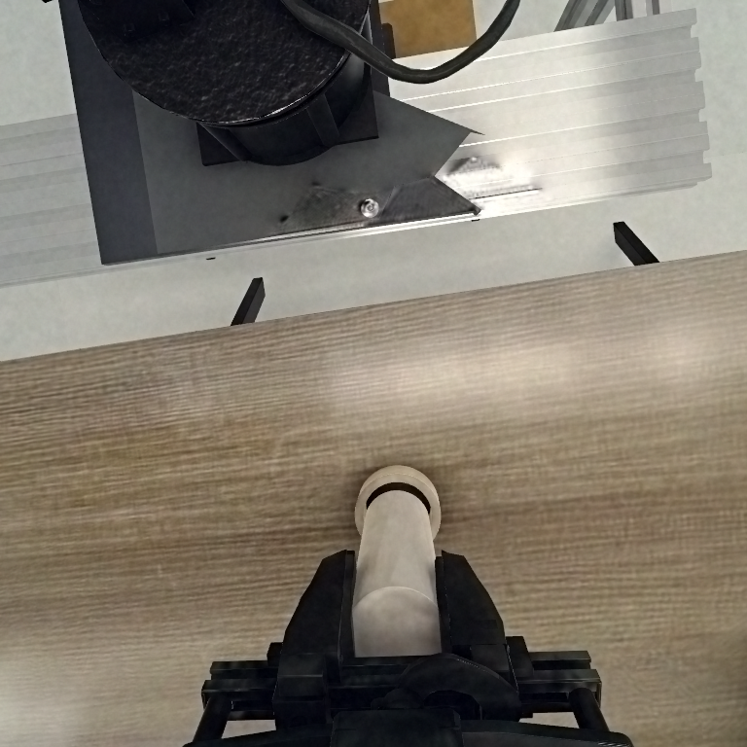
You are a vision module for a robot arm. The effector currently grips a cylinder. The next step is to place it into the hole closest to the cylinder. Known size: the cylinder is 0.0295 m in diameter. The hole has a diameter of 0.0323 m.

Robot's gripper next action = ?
It's lined up and straight, so push it straight in.
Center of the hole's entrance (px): (397, 515)
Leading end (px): (397, 521)
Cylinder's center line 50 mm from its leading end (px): (396, 570)
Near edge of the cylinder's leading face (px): (398, 490)
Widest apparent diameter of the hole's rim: 69 px
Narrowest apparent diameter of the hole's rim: 66 px
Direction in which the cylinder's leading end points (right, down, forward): [0.05, -0.08, 1.00]
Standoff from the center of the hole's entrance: 0.0079 m
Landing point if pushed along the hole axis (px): (397, 515)
